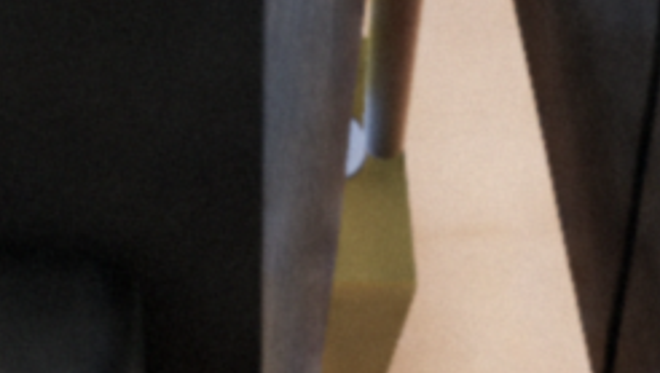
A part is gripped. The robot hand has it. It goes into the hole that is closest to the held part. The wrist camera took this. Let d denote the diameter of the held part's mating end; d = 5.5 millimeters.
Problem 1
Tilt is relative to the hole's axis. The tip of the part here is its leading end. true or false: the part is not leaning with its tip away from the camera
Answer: false

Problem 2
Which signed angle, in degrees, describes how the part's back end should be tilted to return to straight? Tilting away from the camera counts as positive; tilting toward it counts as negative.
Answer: +2°

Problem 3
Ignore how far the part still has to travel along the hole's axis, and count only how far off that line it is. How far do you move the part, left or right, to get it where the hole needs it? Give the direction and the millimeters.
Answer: 6.4 mm left

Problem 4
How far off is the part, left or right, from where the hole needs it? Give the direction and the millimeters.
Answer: 6.4 mm right

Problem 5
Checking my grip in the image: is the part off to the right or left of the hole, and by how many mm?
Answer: Right, 6.4 mm

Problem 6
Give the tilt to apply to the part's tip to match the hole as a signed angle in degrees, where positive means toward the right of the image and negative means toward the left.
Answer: -4°

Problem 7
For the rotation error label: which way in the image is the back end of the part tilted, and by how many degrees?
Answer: Left, 4°

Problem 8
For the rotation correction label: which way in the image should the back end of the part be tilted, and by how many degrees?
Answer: Right, 4°
